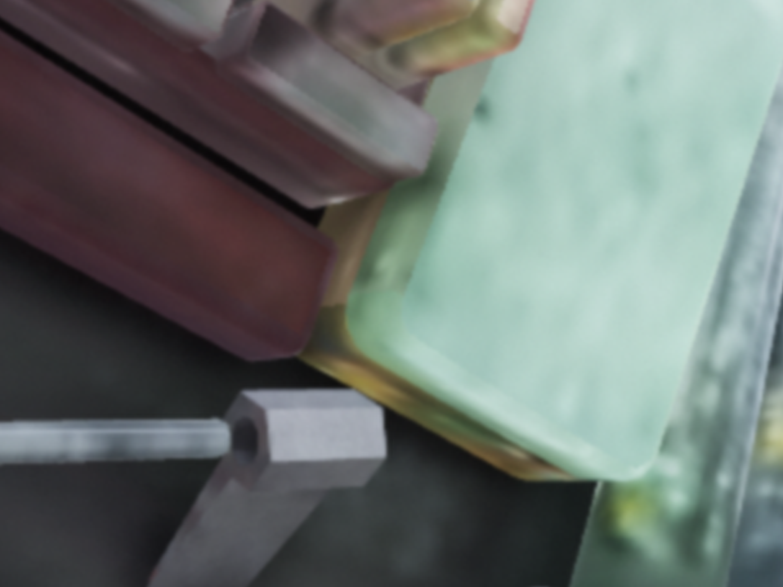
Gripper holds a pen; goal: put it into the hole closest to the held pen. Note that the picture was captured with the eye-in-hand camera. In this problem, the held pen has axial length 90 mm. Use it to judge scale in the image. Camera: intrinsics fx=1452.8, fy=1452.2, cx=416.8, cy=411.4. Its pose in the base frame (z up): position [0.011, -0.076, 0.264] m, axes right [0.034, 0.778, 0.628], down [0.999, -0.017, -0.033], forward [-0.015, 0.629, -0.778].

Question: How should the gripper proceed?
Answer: Shift the pen 3.1 mm away from the viewer. Then push it straight in.

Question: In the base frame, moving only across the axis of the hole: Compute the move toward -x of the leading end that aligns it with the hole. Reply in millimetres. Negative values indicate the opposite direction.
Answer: -0.7

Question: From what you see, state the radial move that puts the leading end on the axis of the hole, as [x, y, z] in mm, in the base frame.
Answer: [0.7, 0.0, -3.1]

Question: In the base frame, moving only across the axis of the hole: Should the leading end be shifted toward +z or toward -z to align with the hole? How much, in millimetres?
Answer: -z, 3.1 mm

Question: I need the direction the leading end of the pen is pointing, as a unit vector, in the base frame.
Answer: [0.01, 1.00, -0.01]

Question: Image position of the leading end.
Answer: (222, 437)

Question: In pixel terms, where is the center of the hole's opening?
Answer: (244, 441)

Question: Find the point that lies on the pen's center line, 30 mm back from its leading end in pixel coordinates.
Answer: (61, 441)

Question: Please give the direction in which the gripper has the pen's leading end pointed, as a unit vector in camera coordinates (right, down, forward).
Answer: [0.77, -0.01, 0.64]

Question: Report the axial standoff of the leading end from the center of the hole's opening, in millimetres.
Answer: 6.5 mm

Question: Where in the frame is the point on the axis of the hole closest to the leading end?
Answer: (213, 442)

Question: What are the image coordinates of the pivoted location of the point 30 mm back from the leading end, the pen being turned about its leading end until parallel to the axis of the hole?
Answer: (60, 442)

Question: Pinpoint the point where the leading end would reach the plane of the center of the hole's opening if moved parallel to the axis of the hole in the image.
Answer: (254, 436)
